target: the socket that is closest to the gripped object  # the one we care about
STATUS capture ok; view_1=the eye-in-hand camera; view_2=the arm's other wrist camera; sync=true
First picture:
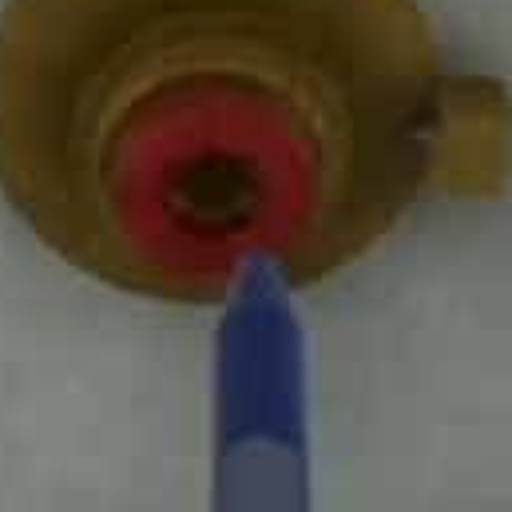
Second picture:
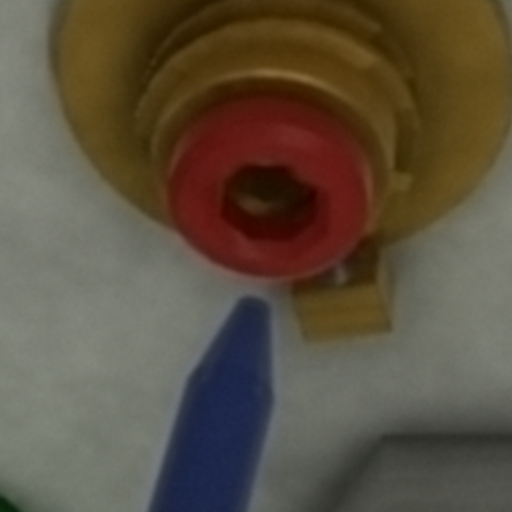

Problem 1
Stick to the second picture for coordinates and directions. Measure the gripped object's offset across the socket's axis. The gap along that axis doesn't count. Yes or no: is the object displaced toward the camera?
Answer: No

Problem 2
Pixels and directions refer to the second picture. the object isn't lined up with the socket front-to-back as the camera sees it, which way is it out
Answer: back, away from the camera

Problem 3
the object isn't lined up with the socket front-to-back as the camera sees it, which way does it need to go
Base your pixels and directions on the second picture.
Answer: forward, toward the camera

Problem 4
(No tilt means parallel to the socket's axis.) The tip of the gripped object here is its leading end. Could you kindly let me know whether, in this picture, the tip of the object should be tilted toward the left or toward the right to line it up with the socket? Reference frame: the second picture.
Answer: The tip should be tilted toward the left.
